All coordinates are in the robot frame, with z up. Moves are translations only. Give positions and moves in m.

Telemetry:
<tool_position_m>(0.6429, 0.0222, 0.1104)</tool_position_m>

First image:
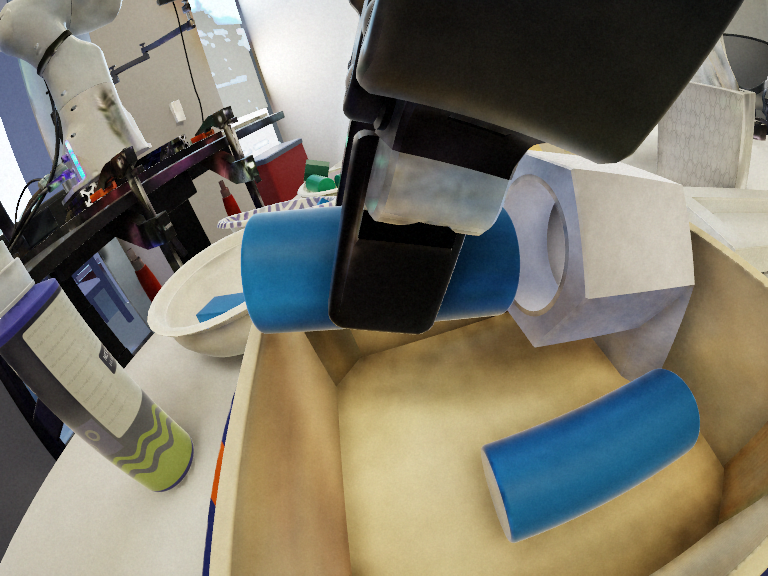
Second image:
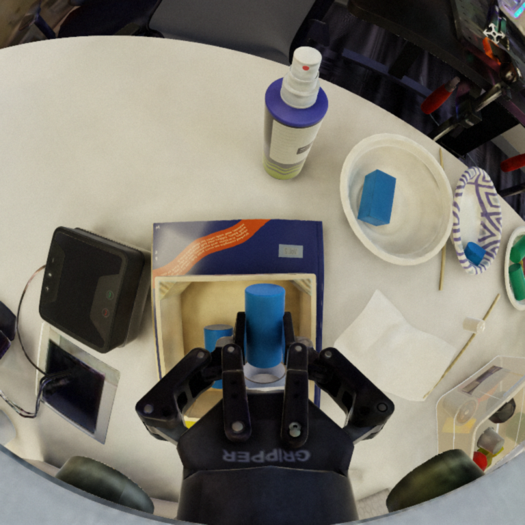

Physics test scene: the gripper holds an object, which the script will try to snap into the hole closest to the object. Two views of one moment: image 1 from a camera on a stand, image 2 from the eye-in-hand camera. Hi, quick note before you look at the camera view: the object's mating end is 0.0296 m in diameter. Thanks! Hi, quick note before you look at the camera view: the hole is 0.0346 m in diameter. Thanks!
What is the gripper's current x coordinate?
0.6429
